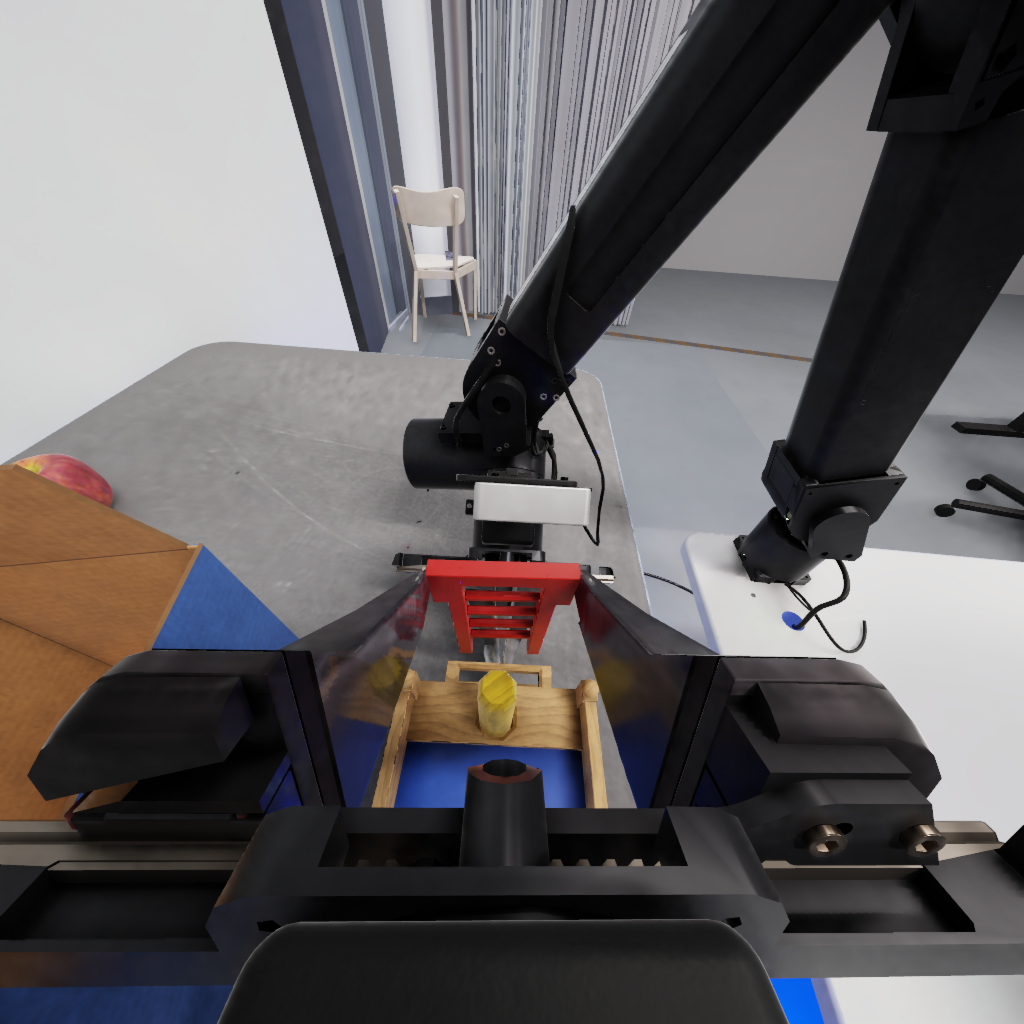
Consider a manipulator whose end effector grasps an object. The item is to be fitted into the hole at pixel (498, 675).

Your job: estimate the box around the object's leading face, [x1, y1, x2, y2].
[462, 645, 535, 654]

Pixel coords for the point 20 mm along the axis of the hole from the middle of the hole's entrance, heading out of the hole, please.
x=499, y=663

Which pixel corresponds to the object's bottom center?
x=499, y=650

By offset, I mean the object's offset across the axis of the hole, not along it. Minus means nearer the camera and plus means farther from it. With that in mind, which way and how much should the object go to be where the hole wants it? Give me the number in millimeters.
-13.7 mm

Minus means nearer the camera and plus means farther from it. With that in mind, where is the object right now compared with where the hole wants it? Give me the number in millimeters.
+13.7 mm

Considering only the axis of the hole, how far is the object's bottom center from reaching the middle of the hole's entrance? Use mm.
2.8 mm

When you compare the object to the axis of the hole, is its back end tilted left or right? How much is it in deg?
0°

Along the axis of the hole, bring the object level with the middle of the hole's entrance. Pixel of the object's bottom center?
x=499, y=651

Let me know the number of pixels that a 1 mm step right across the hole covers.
1.7

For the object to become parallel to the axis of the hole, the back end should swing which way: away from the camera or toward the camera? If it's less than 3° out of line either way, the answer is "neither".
away

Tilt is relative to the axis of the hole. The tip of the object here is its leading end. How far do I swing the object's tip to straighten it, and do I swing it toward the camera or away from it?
4°, toward the camera

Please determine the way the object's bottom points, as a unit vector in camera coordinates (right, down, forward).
[-0.04, 0.61, 0.79]

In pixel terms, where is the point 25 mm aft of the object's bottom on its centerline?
x=500, y=636

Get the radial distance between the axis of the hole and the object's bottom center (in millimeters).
13.7 mm
